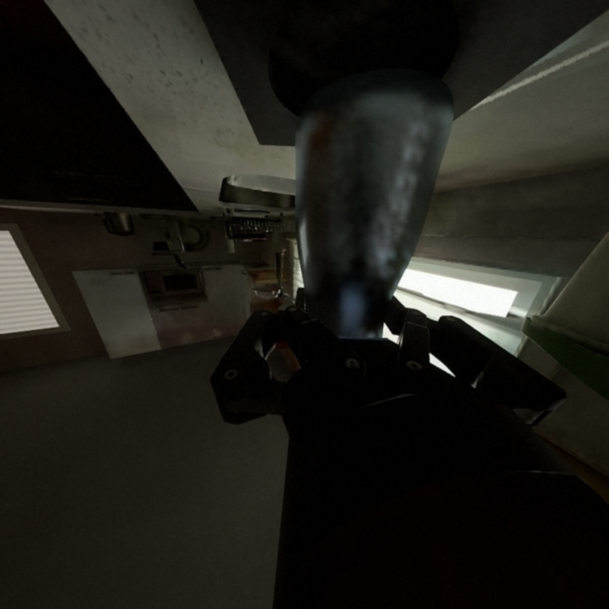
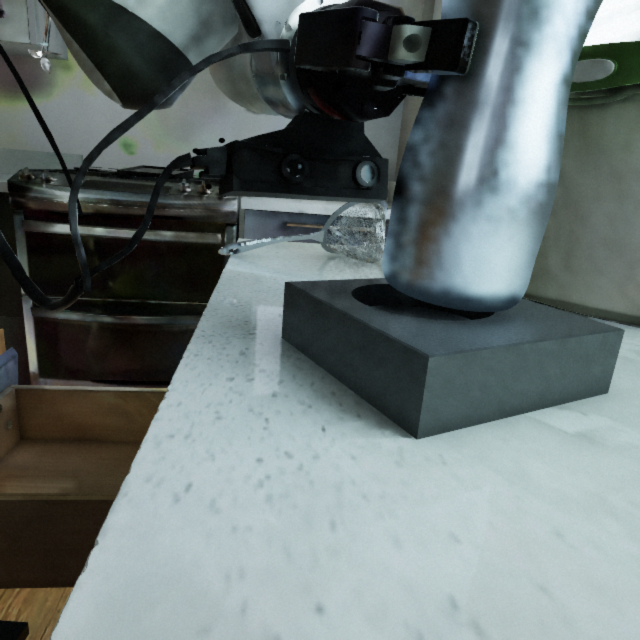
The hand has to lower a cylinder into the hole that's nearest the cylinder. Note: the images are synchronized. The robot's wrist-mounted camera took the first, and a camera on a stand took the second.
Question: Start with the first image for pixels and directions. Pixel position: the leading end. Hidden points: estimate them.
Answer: [369, 112]

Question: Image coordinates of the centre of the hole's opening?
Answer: [353, 82]

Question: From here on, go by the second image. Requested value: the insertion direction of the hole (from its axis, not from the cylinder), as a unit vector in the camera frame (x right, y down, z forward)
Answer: [-0.08, 0.96, 0.28]

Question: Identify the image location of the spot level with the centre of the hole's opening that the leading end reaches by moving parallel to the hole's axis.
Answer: [446, 301]

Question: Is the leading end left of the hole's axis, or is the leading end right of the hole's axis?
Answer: right

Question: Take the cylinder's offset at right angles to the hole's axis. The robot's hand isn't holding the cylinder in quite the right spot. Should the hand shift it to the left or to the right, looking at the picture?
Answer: It should shift it to the left.

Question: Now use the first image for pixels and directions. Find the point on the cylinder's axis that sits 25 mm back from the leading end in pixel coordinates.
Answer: [362, 167]

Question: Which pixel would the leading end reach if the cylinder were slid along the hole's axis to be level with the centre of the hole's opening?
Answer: [371, 94]

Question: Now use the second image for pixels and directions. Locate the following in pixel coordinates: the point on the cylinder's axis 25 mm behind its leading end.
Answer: [458, 248]

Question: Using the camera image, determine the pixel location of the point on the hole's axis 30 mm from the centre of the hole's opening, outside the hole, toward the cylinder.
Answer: [428, 249]

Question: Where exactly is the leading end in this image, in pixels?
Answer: [448, 290]

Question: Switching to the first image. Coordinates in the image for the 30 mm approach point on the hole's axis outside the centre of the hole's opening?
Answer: [346, 156]

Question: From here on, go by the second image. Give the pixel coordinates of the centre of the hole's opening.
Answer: [421, 299]

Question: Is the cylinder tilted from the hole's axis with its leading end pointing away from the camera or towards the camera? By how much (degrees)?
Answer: 4° away

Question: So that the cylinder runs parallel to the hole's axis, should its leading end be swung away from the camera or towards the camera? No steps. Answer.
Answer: towards

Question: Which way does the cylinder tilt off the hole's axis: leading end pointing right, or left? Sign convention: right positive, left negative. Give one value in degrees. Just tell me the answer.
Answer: -4
